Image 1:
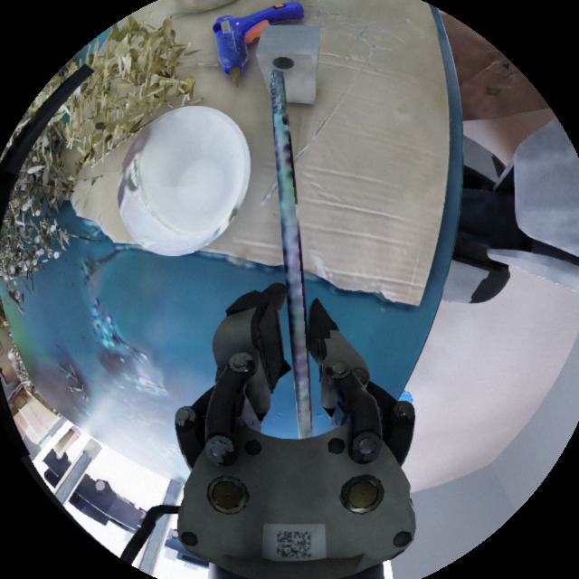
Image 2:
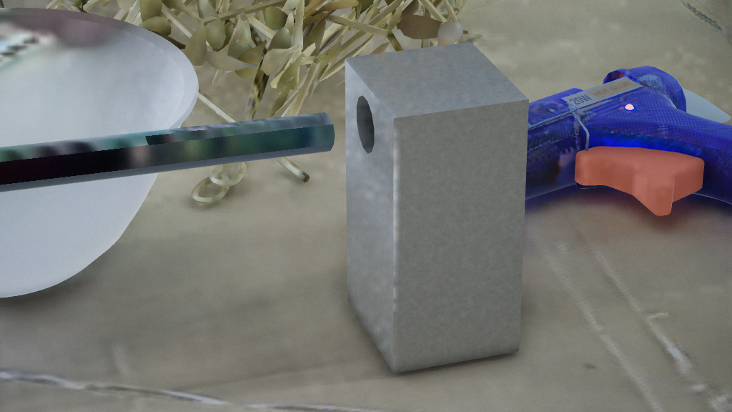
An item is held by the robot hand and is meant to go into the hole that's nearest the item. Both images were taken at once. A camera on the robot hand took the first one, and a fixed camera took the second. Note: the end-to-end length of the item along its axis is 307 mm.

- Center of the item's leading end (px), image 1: (276, 74)
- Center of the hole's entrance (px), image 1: (283, 63)
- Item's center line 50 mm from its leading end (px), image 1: (281, 127)
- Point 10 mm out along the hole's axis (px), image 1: (281, 72)
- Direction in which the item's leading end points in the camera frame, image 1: [-0.08, -0.98, -0.18]
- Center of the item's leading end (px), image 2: (325, 132)
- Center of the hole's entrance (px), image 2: (365, 124)
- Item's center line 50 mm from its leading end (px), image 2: (146, 152)
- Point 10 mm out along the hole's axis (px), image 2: (328, 129)
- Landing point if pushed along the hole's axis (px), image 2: (360, 127)
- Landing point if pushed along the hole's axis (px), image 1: (277, 65)

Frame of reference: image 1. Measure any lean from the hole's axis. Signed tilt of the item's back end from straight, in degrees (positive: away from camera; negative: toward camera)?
-9°

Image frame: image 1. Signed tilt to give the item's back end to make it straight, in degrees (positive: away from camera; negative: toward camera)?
+9°

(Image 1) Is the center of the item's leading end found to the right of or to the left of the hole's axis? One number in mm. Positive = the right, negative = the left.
-3.6

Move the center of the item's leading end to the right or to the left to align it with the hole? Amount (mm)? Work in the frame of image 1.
Right, 3.6 mm

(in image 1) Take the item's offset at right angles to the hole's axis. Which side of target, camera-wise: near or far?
Far.

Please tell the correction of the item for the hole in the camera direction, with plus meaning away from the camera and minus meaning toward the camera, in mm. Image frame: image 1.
-3.3 mm

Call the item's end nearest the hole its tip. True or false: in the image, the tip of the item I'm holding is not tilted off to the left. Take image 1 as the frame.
False

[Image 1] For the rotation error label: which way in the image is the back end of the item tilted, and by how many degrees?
Right, 10°

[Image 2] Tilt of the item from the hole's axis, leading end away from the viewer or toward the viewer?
Away
